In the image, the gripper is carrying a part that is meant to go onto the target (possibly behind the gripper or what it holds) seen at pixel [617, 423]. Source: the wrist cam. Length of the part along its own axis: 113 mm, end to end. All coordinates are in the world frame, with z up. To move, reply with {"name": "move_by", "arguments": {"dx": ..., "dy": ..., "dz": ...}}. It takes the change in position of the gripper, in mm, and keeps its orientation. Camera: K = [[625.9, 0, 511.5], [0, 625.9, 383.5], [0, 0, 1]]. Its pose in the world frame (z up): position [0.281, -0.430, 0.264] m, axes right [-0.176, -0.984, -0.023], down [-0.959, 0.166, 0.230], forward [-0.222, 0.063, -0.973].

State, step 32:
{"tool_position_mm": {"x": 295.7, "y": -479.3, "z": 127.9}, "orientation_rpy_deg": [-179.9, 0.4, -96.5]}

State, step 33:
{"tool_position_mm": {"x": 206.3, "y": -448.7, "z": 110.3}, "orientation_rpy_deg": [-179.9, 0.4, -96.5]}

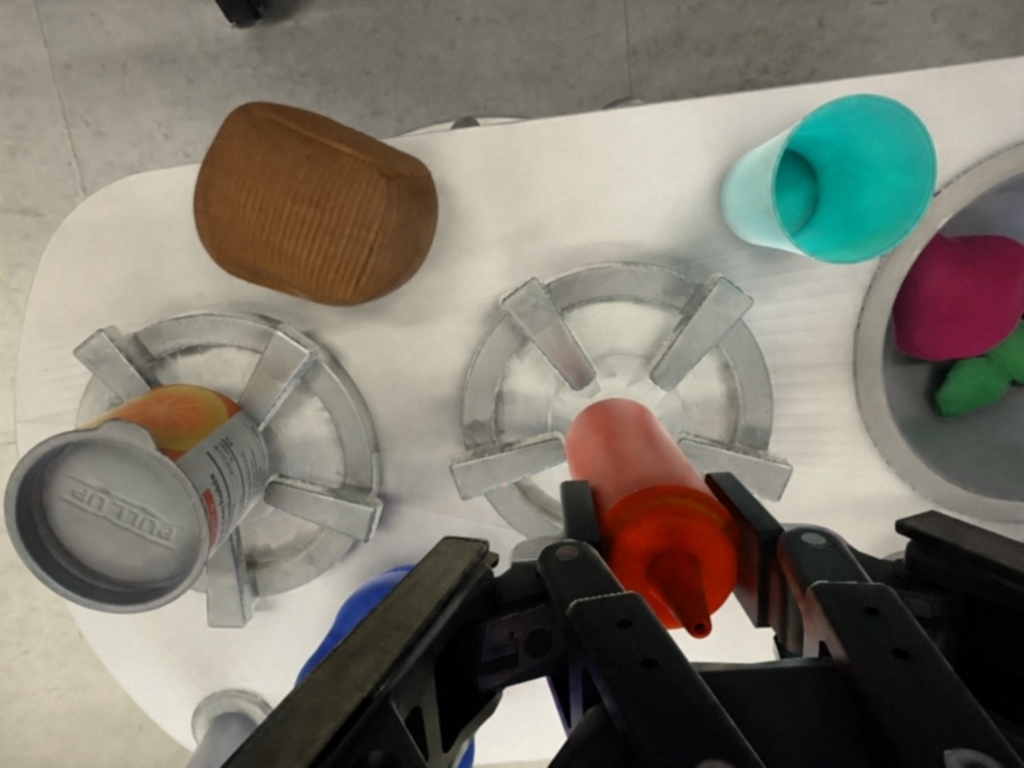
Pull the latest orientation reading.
[-179.9, 0.4, -96.5]

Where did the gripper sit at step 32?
{"x": 295.7, "y": -479.3, "z": 127.9}

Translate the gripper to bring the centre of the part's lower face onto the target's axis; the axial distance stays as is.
{"name": "move_by", "arguments": {"dx": -4.0, "dy": -5.6, "dz": 0.0}}
